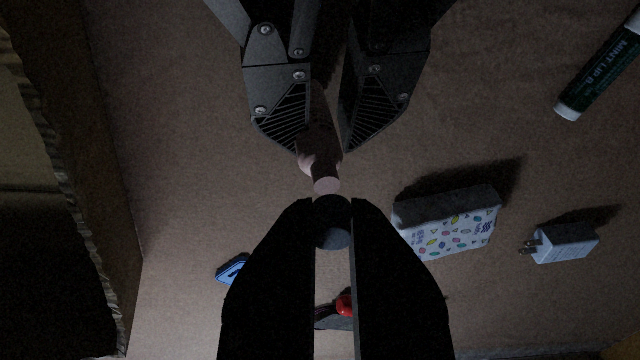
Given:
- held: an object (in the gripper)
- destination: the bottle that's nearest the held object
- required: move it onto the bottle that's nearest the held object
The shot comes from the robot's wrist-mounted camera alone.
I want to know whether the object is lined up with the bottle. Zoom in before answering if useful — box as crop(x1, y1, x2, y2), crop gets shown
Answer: crop(250, 130, 410, 290)
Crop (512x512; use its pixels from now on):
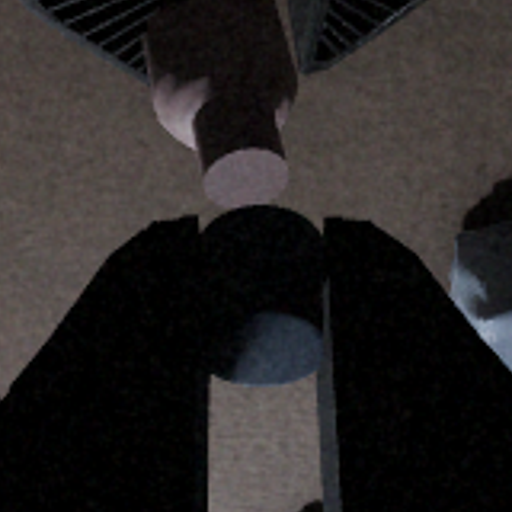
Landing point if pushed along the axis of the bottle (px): (234, 138)
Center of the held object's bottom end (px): (260, 245)
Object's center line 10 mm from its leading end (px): (261, 313)
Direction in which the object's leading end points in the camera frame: [0.01, -0.71, 0.71]
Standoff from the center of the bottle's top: 18.2 mm
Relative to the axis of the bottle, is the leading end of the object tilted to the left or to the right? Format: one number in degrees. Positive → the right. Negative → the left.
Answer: +9
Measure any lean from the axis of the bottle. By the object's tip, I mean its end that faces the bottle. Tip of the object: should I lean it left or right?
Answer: Left.
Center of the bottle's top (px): (246, 179)
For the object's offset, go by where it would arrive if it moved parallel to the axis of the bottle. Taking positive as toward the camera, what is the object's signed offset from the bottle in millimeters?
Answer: +8.1 mm
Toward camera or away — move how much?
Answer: 8.1 mm away from the camera.
